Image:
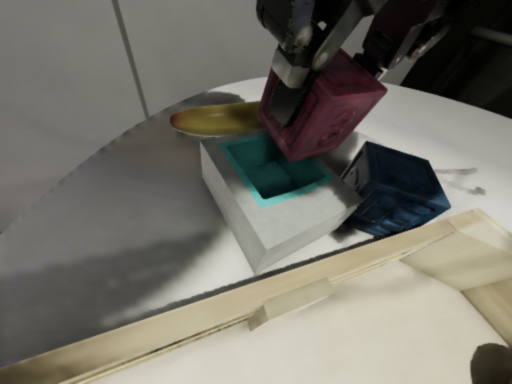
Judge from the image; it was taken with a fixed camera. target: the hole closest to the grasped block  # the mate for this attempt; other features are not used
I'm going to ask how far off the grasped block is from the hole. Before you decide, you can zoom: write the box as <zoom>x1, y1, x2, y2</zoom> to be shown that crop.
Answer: <zoom>160, 0, 390, 230</zoom>
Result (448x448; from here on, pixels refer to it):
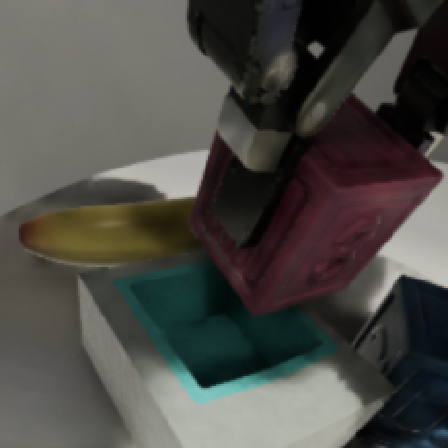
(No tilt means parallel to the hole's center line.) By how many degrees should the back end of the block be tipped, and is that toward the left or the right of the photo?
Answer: 8°, toward the left.
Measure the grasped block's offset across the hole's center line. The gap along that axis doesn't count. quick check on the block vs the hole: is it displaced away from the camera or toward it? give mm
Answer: away from the camera, 32.8 mm
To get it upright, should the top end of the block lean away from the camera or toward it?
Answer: away
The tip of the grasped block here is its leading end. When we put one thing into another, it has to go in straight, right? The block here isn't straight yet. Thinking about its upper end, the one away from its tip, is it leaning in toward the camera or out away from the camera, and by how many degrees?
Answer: In toward the camera, 7 degrees.
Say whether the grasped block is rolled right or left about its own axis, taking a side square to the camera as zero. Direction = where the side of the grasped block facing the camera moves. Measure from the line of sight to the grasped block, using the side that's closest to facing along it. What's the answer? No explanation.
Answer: left
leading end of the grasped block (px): [266, 258]
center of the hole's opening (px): [225, 314]
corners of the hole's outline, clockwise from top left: [127, 284], [240, 261], [327, 346], [203, 392]
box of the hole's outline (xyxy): [127, 261, 327, 392]
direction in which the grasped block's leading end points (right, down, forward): [-0.26, 0.50, 0.83]
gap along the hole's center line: 0.97 cm
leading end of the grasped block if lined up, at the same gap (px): [231, 295]
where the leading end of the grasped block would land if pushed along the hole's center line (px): [259, 277]
